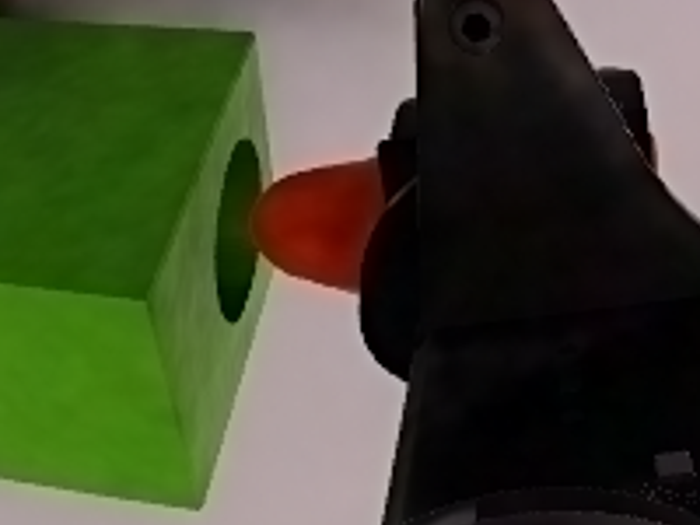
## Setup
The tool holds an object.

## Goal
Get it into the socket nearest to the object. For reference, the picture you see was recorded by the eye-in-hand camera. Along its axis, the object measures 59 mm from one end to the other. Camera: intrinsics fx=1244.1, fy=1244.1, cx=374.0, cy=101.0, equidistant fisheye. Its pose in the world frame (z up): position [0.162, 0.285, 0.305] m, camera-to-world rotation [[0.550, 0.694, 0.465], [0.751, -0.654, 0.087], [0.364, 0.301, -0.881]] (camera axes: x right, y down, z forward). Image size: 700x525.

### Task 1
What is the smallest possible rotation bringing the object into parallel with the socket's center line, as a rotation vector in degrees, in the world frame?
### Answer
[1, -1, 0]
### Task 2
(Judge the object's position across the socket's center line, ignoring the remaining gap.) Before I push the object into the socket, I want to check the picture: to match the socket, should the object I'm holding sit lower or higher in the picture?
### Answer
lower
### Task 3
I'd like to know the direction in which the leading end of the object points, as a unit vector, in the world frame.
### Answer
[-0.53, -0.70, -0.49]
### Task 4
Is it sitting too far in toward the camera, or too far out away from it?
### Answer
Too far in toward the camera
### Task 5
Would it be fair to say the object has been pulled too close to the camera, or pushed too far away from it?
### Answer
pulled
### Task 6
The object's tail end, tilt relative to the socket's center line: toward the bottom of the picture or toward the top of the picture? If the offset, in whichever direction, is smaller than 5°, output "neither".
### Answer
neither
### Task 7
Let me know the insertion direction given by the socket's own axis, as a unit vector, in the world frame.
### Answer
[-0.52, -0.69, -0.51]
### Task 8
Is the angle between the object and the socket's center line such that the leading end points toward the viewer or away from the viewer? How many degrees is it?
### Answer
Toward, 1.5°
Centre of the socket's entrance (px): (239, 231)
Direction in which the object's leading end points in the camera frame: [-0.99, -0.06, 0.12]
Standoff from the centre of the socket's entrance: 7 mm
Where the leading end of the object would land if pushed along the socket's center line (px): (203, 216)
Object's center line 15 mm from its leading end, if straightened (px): (349, 229)
